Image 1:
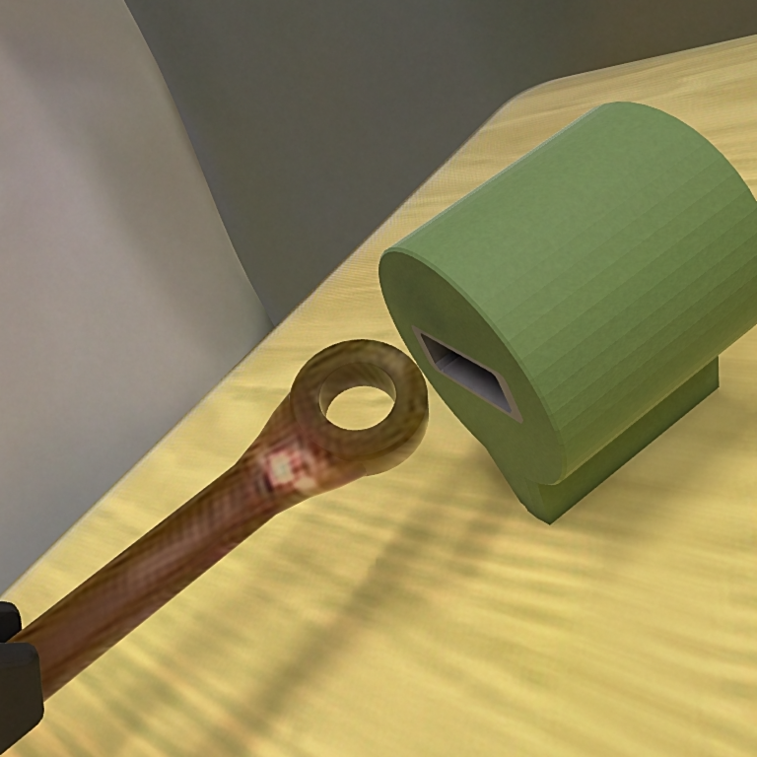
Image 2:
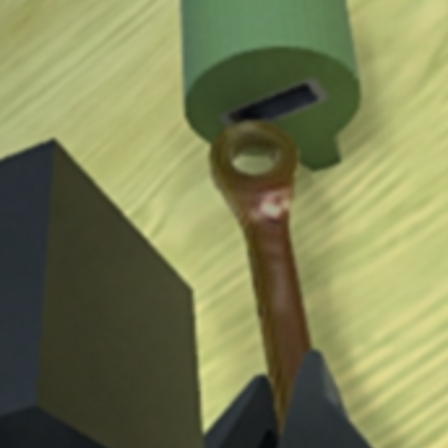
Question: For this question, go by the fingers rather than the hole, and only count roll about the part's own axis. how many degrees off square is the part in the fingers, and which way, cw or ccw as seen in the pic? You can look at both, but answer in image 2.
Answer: 23° cw
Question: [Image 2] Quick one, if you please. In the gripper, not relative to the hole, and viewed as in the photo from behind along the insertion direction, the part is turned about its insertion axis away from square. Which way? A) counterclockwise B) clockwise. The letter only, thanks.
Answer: B
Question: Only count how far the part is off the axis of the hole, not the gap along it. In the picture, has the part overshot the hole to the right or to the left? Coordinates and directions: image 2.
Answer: It has overshot to the left.
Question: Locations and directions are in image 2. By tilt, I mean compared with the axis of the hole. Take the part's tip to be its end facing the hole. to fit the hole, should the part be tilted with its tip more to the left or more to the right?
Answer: right
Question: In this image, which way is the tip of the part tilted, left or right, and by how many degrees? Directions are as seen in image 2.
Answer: Left, 5 degrees
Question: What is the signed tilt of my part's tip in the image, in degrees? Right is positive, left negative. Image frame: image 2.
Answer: -5°
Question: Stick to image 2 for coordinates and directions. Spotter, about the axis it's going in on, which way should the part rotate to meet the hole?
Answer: Counterclockwise
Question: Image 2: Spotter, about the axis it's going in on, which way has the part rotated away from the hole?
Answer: Clockwise
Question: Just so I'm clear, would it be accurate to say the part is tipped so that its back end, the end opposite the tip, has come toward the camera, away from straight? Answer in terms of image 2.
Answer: Yes
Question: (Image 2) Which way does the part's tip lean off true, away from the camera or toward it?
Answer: Away
